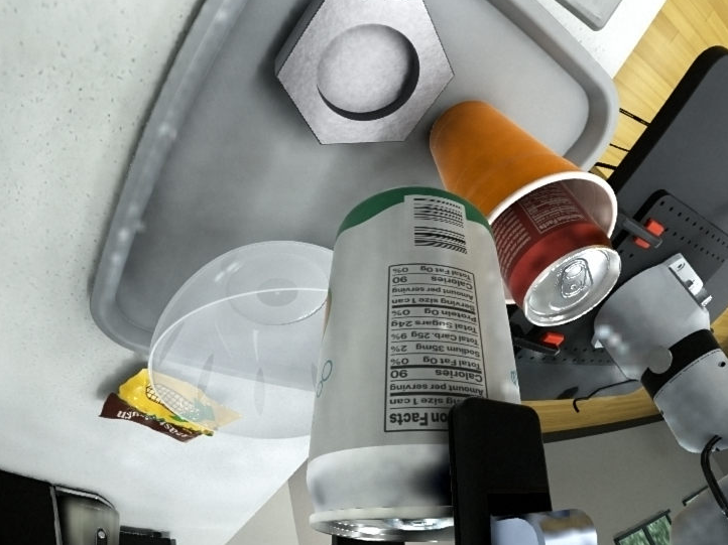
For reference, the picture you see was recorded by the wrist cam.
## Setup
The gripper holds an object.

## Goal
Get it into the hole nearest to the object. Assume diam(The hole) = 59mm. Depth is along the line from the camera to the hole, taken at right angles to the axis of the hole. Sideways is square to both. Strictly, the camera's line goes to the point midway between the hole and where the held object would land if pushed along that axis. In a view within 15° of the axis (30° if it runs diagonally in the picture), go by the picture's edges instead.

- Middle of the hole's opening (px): (368, 74)
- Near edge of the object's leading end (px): (391, 185)
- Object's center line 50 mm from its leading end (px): (416, 349)
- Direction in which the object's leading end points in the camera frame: [0.00, -0.68, 0.73]
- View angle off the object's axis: 46°
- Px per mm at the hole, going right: 1.8
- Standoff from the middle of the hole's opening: 113.8 mm
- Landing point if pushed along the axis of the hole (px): (359, 102)
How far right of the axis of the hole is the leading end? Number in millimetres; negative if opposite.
-11.4
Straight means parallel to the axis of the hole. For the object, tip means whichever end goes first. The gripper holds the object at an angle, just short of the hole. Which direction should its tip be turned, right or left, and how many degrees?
Left, 15 degrees
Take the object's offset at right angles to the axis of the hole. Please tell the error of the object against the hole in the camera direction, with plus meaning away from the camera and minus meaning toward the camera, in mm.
+14.0 mm
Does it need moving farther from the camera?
No.
